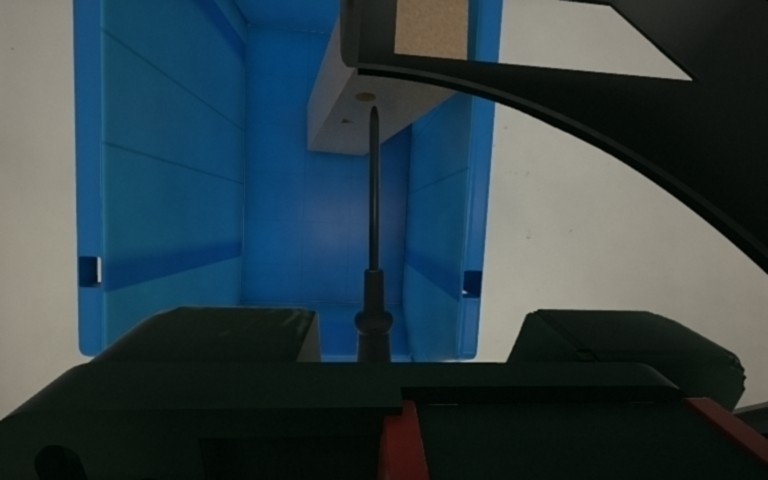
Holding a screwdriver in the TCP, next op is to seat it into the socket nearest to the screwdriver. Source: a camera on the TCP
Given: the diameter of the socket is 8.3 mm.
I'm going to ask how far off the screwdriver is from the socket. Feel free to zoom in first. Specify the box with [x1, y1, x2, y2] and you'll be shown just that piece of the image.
[300, 60, 420, 180]
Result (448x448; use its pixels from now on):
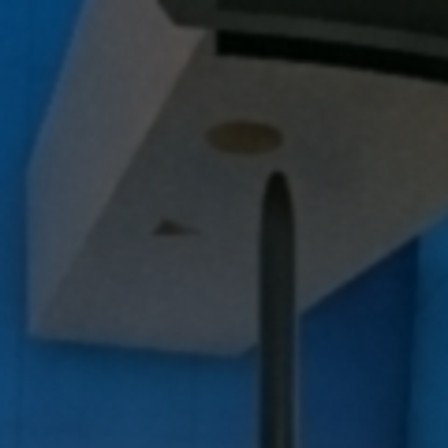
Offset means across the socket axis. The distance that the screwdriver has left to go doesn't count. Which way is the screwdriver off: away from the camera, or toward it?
toward
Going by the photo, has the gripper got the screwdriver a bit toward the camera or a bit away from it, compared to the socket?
A bit toward the camera, 1.6 mm.
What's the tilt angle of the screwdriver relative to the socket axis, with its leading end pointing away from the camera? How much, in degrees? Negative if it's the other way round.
-1
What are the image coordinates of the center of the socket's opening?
(244, 138)
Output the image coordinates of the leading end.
(277, 171)
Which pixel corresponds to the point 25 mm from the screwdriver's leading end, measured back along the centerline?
(277, 415)
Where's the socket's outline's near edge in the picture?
(244, 121)
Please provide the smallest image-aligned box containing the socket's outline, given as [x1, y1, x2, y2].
[205, 121, 284, 155]
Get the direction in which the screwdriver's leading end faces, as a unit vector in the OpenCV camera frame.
[0.00, -1.00, -0.08]
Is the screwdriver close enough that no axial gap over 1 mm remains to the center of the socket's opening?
no
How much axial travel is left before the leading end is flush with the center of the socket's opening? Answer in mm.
3.9 mm
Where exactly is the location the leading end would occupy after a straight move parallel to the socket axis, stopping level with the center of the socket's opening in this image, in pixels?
(277, 133)
